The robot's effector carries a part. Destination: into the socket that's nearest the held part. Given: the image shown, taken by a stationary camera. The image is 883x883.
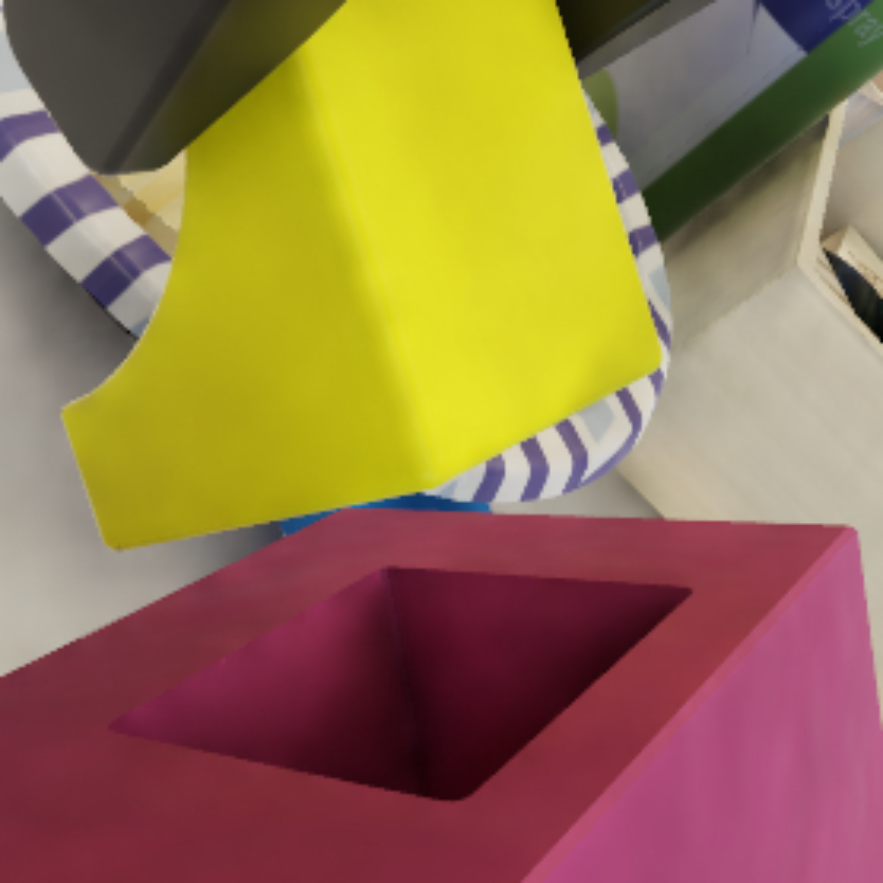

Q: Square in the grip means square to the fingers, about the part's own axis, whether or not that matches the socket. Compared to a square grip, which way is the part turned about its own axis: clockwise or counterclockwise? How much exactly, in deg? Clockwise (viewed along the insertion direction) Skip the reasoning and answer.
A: counterclockwise, 1 degree
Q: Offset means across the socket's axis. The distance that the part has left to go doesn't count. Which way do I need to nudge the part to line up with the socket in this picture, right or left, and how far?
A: Left, 1.5 mm
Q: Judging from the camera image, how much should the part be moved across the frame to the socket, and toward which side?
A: 1.5 mm toward the left
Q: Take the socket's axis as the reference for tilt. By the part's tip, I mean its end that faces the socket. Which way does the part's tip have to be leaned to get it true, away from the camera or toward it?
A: Away
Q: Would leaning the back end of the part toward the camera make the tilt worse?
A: No
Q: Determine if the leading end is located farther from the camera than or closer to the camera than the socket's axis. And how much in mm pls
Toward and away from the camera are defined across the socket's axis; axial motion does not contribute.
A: closer, 1.2 mm
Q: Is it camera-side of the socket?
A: Yes.
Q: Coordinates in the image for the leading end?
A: [399, 458]
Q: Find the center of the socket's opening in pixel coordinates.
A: [412, 655]
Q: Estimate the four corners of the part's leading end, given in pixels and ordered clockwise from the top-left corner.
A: [101, 559], [378, 437], [672, 366], [436, 493]
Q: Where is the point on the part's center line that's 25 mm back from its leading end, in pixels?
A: [287, 105]
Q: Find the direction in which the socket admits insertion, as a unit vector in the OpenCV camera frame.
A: [0.16, 0.98, 0.13]
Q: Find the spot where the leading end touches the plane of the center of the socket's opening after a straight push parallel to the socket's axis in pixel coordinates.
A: [434, 657]
